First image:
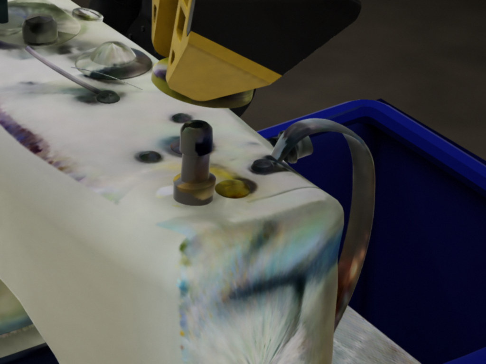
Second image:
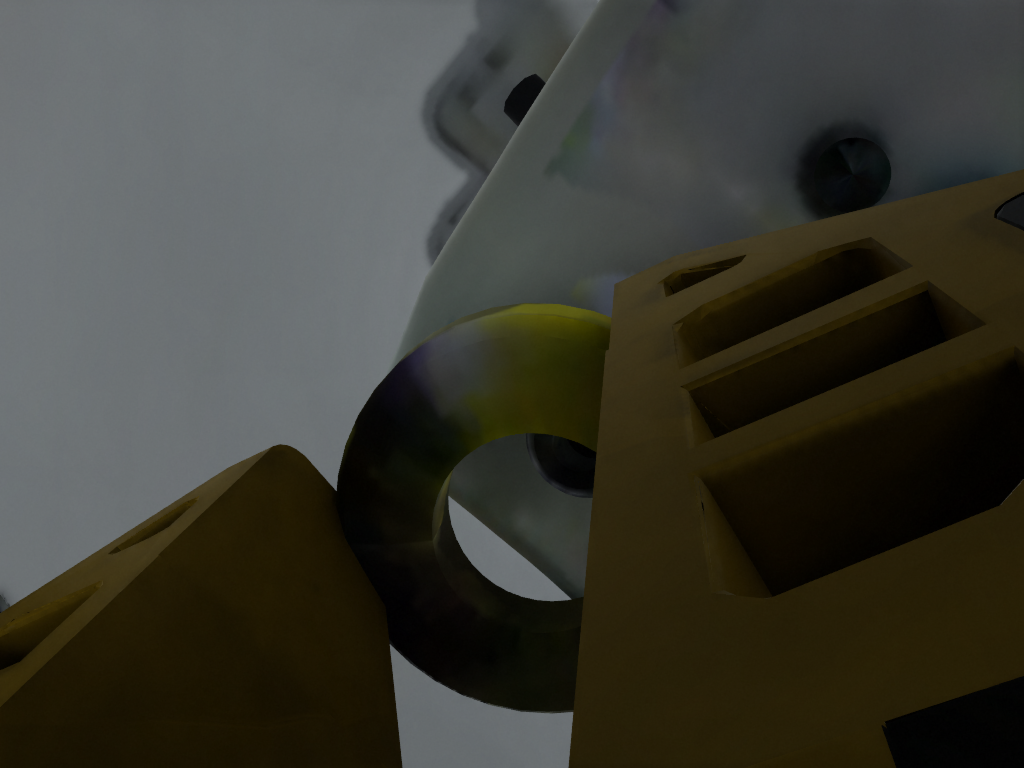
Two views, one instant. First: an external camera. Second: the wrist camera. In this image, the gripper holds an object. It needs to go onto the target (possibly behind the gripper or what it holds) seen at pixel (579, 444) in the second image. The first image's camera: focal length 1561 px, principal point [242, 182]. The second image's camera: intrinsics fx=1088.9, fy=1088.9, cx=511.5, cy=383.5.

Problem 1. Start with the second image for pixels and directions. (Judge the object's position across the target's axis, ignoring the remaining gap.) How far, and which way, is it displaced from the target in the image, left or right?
1 mm left
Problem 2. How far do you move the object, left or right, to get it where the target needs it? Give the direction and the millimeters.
1 mm right
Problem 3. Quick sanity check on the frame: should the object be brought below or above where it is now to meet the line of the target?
Above
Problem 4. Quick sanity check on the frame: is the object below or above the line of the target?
Below
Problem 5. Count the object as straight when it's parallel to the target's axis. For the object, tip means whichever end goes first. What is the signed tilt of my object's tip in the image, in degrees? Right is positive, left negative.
-5°
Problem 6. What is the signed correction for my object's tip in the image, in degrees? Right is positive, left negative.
5°
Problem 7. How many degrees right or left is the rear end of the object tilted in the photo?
5° right.
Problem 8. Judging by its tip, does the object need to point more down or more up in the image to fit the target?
down
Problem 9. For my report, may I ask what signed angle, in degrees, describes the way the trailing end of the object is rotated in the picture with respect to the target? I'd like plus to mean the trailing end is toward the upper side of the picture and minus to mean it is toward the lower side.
-9°
